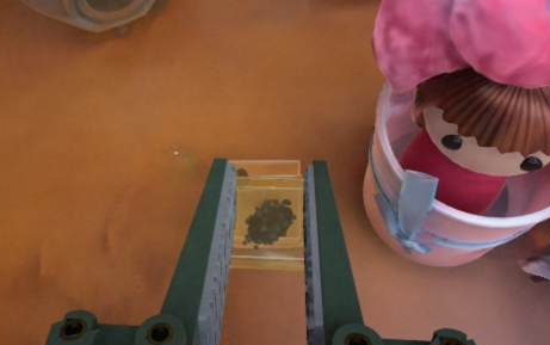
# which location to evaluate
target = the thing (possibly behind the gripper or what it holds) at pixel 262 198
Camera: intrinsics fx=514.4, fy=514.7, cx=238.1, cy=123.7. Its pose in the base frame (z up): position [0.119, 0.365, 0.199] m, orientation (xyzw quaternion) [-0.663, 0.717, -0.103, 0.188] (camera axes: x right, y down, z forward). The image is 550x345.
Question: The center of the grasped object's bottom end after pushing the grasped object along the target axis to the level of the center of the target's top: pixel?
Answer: (270, 228)
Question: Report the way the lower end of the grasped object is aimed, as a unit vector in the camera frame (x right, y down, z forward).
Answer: [0.08, 0.42, 0.90]
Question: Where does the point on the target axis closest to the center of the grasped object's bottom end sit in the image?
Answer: (262, 196)
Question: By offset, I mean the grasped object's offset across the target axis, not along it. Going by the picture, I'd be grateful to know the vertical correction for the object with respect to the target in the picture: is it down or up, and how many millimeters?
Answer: Up, 12.0 mm
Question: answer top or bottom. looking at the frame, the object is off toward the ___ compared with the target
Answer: bottom
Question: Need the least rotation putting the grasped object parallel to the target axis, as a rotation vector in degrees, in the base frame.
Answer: [-3, -1, 0]
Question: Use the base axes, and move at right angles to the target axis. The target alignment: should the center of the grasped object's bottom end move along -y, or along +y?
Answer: +y
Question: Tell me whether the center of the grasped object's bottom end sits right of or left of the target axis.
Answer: Right
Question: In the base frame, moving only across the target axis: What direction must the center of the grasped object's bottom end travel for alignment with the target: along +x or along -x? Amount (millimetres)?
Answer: 12.1 mm +x
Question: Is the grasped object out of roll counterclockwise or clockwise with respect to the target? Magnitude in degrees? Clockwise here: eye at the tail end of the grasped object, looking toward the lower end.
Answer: 0.4° clockwise
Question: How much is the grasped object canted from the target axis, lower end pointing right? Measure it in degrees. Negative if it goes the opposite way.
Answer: -3.1
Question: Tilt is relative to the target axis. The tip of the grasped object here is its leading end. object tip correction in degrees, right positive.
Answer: 3.1
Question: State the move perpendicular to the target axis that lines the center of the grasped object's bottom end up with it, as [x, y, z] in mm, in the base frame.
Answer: [12.1, 2.1, 0.0]
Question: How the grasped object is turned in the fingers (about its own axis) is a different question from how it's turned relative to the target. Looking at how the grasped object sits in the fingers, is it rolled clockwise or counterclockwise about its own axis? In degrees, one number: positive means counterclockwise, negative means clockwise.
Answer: -0.2
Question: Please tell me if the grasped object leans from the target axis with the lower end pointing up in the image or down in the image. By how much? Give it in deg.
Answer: 1.3° down
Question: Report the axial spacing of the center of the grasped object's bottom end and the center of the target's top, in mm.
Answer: 2.0
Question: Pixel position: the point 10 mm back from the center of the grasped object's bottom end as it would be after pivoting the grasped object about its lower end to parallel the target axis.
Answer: (267, 221)
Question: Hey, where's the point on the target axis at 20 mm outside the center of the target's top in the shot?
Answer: (257, 183)
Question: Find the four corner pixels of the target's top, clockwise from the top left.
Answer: (227, 159), (300, 159), (300, 239), (223, 238)
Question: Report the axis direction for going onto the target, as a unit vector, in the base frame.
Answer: [0.00, 0.00, -1.00]
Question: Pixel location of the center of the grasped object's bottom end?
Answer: (269, 227)
